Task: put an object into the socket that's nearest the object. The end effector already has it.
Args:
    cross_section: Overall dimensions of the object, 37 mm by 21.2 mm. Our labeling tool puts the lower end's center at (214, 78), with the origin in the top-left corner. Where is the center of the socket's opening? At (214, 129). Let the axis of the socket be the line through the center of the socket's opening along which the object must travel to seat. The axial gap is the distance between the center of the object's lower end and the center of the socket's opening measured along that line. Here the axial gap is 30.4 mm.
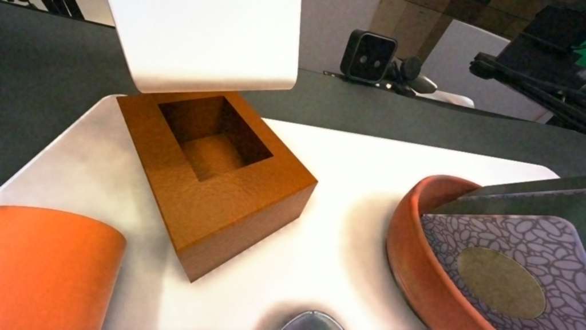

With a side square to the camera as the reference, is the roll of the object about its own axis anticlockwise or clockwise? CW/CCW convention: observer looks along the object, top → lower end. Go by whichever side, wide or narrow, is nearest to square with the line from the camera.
anticlockwise

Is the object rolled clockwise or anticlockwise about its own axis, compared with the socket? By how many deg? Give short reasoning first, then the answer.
Across its lower end, its midline runs from (156, 78) to (263, 78)
Matched to the socket, that would run from (157, 80) to (258, 76)
So it's rolled about 16° clockwise
Answer: clockwise, 16 deg

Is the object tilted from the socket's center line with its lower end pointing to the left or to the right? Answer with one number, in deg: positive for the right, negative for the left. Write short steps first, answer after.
Lower end at (214, 78)
10 mm back along its center line: (207, 20)
If it were straight, that would be at (212, 22)
The difference has a component of 5.6 px to the left
At about 6.07 px/mm, that's 5.6 / 6.07 = 0.9 mm
Its top leans asin(0.9 / 10) = 5° that way, so its lower end points to the right
Answer: 5

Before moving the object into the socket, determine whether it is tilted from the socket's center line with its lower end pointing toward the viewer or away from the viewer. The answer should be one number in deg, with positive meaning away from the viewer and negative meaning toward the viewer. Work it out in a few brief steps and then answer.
If it were straight, the object would be seen about 64° from end-on
It's seen about 84° from end-on
Its top leans 84 - 64 = 20° away from the viewer, so its lower end points toward the viewer
Answer: -20

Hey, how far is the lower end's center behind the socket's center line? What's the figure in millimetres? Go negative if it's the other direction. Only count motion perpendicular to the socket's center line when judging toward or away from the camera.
-20.7

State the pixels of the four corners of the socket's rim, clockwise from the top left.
(156, 104), (223, 95), (274, 156), (199, 182)

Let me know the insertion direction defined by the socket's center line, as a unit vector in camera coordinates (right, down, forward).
[-0.24, 0.66, 0.71]

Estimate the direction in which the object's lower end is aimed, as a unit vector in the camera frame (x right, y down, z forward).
[-0.04, 0.87, 0.49]

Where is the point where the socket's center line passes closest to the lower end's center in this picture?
(209, 41)

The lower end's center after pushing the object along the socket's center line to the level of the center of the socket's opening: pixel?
(218, 170)

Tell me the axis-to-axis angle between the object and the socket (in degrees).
21 deg
